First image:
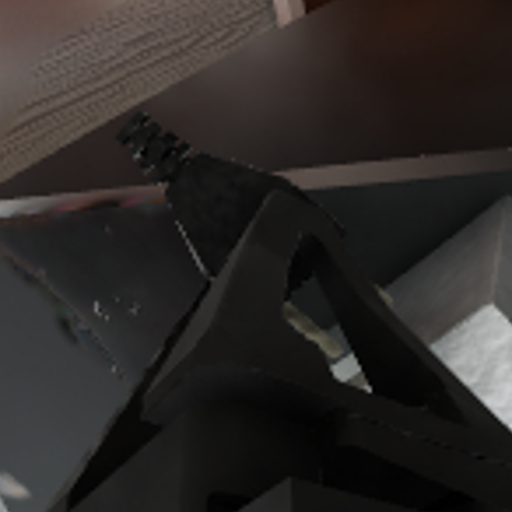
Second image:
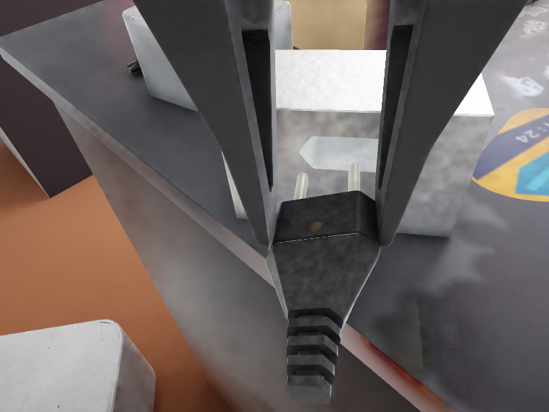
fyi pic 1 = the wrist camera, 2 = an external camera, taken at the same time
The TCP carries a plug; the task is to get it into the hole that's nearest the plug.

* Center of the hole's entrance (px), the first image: [353, 363]
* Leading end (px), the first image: [365, 331]
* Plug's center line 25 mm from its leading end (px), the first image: [292, 269]
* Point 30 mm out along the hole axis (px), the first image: [271, 283]
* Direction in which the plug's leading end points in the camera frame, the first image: [0.75, 0.66, 0.05]
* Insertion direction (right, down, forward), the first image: [0.70, 0.71, 0.03]
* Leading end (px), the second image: [328, 169]
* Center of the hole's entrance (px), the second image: [347, 154]
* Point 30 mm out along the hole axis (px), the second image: [340, 215]
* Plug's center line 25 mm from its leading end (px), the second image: [324, 218]
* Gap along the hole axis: 4 mm
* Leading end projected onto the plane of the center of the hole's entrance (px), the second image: [329, 163]
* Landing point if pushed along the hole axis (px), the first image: [375, 341]
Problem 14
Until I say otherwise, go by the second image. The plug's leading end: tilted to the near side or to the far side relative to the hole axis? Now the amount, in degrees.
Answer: Far side, 3 degrees
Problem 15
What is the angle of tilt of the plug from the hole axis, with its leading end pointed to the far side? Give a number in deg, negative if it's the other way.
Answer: 3
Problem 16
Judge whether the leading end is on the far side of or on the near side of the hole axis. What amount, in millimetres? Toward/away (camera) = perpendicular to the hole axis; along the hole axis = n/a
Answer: Far side, 5 mm
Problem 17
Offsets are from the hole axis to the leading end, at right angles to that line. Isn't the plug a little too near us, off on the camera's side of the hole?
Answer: No
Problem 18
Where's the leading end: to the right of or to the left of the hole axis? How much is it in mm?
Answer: Left, 6 mm
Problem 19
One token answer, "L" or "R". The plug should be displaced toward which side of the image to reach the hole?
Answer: R
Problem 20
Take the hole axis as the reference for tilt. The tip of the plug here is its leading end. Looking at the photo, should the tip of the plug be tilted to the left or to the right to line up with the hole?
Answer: To the right.
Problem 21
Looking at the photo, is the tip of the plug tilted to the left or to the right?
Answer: To the left.
